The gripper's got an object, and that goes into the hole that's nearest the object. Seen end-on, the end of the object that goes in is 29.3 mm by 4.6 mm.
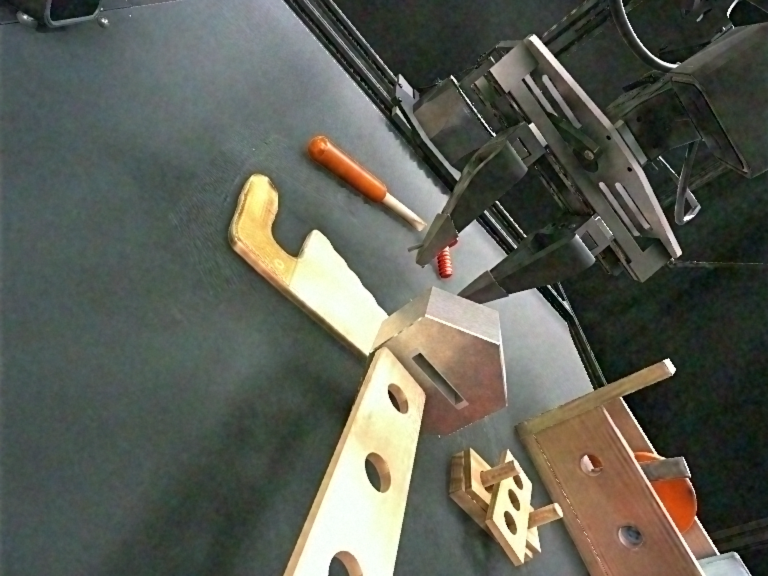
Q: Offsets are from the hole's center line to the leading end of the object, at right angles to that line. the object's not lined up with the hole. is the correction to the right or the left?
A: to the right
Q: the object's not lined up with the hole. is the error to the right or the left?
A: to the left
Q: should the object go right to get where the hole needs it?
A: yes
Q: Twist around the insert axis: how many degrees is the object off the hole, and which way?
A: 2°, clockwise
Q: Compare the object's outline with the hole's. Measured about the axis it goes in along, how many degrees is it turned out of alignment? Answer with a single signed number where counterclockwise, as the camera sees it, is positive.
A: -2 degrees
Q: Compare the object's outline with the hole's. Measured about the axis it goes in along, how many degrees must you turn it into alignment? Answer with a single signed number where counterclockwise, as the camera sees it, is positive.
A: +2 degrees
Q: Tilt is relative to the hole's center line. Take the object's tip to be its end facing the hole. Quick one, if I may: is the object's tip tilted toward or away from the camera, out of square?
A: Away
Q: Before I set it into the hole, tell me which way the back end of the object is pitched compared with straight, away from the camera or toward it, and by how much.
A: Toward the camera by 3°
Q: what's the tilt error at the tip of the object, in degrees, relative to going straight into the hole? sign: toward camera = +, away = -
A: -3°
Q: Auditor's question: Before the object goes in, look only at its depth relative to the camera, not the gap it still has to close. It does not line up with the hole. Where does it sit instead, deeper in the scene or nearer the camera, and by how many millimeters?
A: Nearer the camera, 1.2 mm
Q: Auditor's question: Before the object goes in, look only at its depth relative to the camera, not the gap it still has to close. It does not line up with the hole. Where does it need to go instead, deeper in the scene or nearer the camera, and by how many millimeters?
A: Deeper in the scene, 1.2 mm
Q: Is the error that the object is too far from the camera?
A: No
